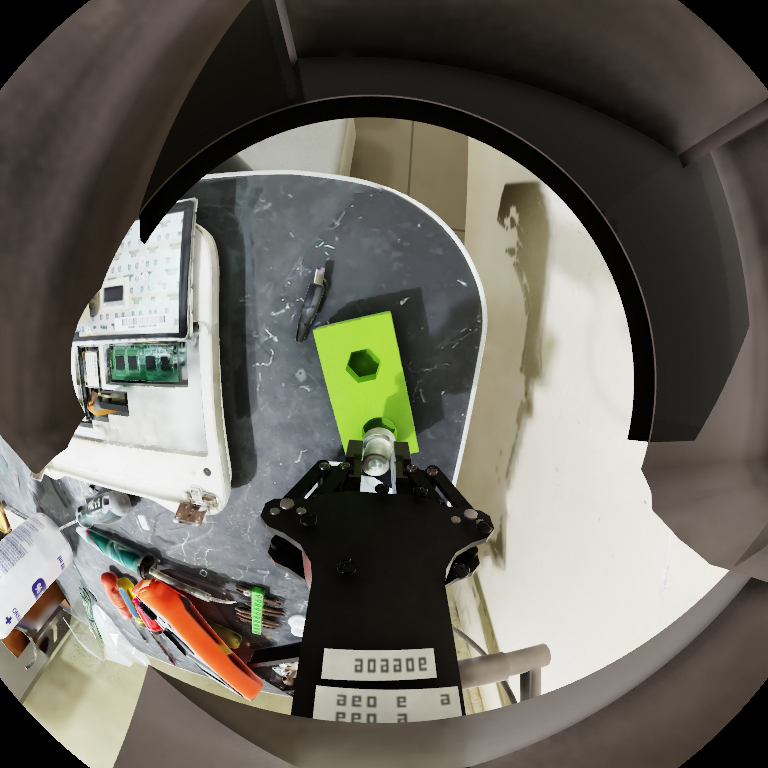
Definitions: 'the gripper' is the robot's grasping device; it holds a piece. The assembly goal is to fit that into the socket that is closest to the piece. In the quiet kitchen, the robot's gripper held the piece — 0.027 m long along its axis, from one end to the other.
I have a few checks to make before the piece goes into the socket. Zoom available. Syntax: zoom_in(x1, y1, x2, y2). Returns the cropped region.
zoom_in(330, 400, 430, 500)
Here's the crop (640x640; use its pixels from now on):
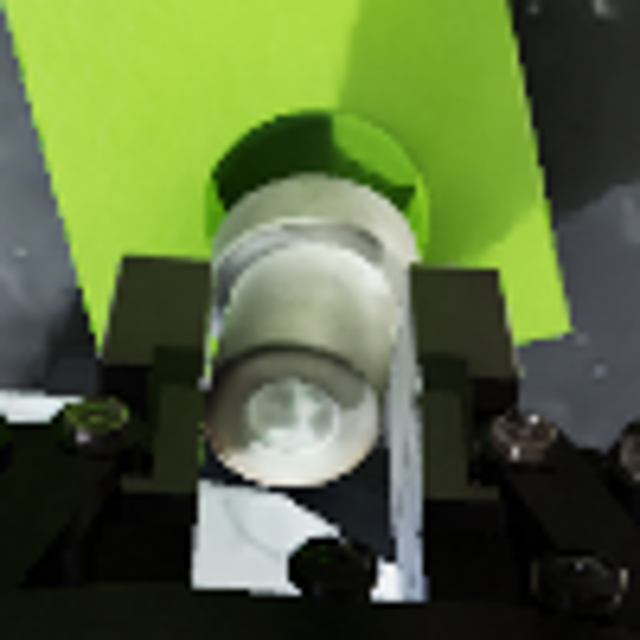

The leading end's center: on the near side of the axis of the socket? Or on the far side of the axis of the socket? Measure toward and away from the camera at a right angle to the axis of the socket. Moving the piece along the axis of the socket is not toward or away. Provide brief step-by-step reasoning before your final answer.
Leading end at [315, 262], socket at [316, 219]
Gap along the axis ≈ 6.9 mm
Pushed straight in, it lands at [314, 234]
Its miss has a component of 15.1 px to the far side
Scale that way ≈ 9.25 px/mm
Offset = 15.1 / 9.25 = 1.6 mm
=> Far side

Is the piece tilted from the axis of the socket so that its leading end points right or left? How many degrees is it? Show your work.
Leading end at [315, 262]
20 mm back along its center line: [315, 389]
If it were straight, that would be at [317, 355]
The difference has a component of 3.1 px left
At about 11.37 px/mm, that's 3.1 / 11.37 = 0.3 mm
Its rear end leans asin(0.3 / 20) = 1° that way, so its leading end points right
=> Right, 1°

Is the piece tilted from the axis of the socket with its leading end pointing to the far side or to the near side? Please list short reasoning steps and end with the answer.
If it were straight, the piece would be seen about 24° from end-on
It's seen about 34° from end-on
Its rear end leans 34 - 24 = 10° to the far side, so its leading end points to the near side
=> Near side
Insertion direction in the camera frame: [-0.02, -0.25, 0.97]
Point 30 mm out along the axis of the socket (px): [320, 354]
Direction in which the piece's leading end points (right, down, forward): [-0.01, -0.41, 0.91]
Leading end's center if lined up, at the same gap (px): [317, 247]
